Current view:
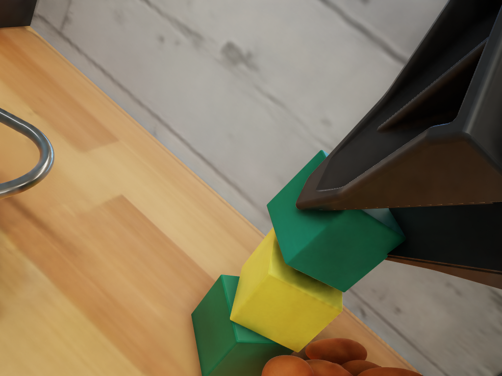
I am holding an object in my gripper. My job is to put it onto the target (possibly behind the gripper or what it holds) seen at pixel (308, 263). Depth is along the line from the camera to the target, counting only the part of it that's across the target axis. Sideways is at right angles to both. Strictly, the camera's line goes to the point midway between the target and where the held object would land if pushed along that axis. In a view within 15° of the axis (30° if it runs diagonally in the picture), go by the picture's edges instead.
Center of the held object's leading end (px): (303, 248)
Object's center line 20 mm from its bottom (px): (344, 211)
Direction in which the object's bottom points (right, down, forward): [-0.64, 0.67, 0.38]
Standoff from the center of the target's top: 4.9 mm
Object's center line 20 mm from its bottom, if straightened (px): (336, 210)
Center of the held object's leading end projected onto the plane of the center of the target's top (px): (296, 256)

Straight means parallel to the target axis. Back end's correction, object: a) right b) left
b

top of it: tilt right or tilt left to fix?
left

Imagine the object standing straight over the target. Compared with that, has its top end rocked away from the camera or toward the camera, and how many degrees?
Away from the camera, 12 degrees.

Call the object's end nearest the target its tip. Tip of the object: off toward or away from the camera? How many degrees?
Toward, 12°

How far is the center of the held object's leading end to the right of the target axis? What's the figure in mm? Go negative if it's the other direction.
-4.8

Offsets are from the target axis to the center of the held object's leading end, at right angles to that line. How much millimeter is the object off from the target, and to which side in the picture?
4.8 mm to the left

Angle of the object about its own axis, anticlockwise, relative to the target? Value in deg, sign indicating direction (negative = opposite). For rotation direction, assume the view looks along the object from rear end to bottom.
18

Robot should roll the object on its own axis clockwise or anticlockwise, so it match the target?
clockwise
